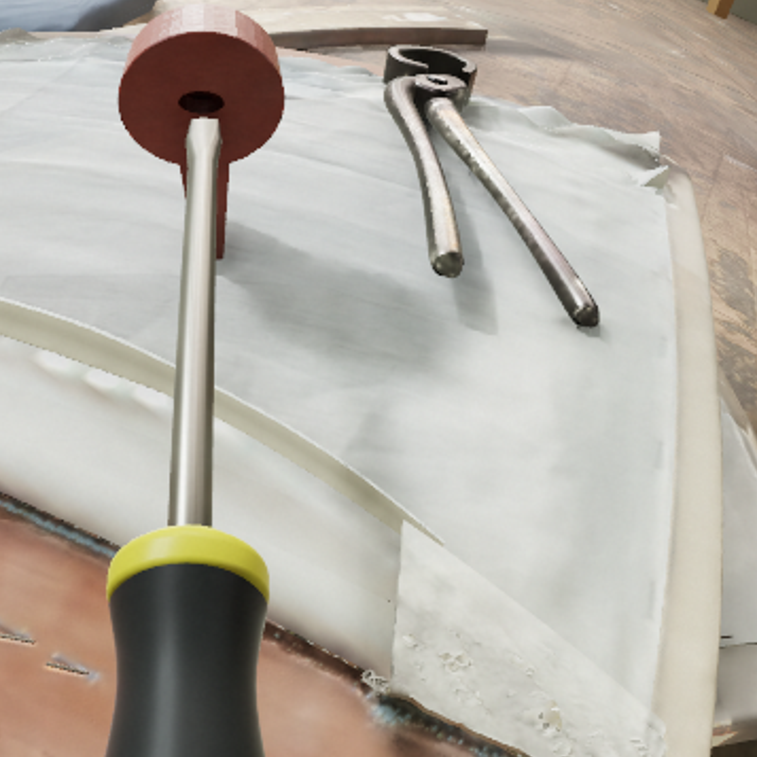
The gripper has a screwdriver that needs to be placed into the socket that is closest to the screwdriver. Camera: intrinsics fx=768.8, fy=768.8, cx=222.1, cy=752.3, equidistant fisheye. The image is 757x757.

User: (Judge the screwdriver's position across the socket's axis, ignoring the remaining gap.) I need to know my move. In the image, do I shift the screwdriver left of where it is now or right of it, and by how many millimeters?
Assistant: Left of it, 1.2 mm
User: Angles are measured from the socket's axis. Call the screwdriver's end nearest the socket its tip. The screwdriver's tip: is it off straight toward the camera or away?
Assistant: Toward, by 2.3°.
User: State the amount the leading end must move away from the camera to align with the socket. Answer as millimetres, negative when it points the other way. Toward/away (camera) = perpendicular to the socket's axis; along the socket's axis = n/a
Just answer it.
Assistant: 1.6
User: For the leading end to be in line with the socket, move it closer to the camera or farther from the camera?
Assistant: farther
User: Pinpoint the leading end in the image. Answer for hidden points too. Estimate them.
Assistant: (204, 119)
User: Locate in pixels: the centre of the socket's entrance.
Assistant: (201, 102)
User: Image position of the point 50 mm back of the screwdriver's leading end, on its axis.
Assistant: (200, 206)
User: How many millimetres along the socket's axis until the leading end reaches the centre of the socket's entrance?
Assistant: 17.8 mm
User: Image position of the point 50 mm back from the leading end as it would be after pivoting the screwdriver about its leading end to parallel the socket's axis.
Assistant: (202, 200)
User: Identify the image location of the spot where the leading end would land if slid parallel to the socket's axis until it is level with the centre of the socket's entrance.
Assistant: (205, 98)
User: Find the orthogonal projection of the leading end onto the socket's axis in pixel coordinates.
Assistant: (200, 124)
